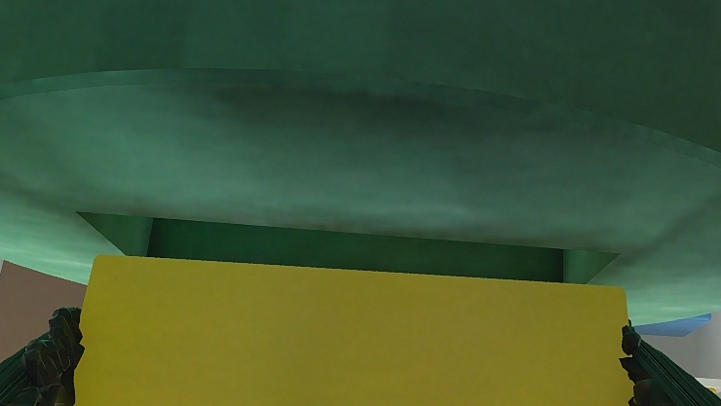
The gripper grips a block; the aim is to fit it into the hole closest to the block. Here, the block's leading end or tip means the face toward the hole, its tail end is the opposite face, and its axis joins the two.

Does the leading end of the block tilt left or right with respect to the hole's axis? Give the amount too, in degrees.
Left, 1°

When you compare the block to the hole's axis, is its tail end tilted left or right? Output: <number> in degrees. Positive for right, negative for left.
1

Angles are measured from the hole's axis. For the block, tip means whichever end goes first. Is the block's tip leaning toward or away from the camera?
It's leaning away from the camera.

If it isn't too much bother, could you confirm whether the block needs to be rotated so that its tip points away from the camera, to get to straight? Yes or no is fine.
No

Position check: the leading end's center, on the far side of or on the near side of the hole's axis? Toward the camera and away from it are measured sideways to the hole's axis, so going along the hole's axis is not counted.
Far side

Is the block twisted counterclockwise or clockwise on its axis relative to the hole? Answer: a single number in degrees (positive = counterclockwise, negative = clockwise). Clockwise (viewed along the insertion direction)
-1

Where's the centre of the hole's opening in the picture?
(350, 263)

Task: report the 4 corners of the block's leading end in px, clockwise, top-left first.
(96, 250), (624, 283), (565, 353), (146, 328)

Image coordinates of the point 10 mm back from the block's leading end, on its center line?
(353, 390)

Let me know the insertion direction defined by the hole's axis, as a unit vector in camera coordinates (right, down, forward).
[0.07, -0.92, 0.38]

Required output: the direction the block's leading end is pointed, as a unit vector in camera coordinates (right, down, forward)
[0.05, -0.86, 0.52]

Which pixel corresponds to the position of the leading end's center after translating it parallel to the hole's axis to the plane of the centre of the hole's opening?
(363, 265)

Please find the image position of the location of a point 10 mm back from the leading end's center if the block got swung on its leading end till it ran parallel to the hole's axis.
(352, 392)

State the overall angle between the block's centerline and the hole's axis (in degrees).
9°
